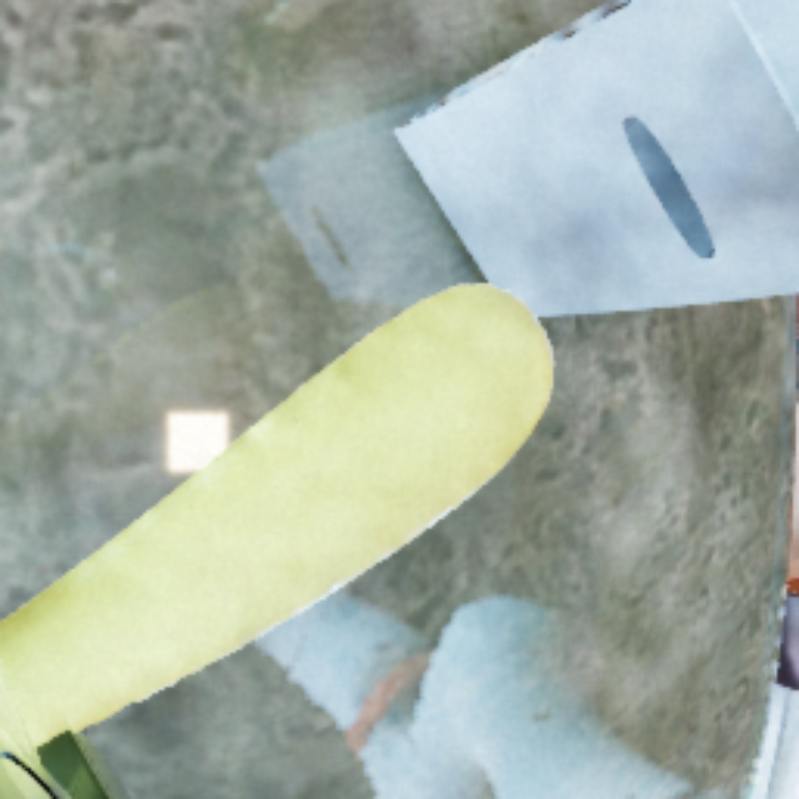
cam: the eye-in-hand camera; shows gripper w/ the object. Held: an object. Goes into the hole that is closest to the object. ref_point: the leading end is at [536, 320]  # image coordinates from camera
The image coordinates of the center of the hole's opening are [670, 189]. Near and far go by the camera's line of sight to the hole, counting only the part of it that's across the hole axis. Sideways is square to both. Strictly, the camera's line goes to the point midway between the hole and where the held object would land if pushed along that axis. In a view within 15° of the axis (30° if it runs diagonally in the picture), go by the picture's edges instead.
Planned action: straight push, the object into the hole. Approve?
Not yet. Swing the object's back end 2.8 degrees farther from the camera, pivoting on its leading end. Move the object 4.6 mm closer to the camera. Then slide it straight in.
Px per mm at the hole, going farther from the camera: 4.9
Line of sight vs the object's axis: 59.0 degrees
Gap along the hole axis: 26.0 mm
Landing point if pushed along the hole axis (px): [654, 205]
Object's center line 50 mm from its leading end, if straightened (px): [201, 595]
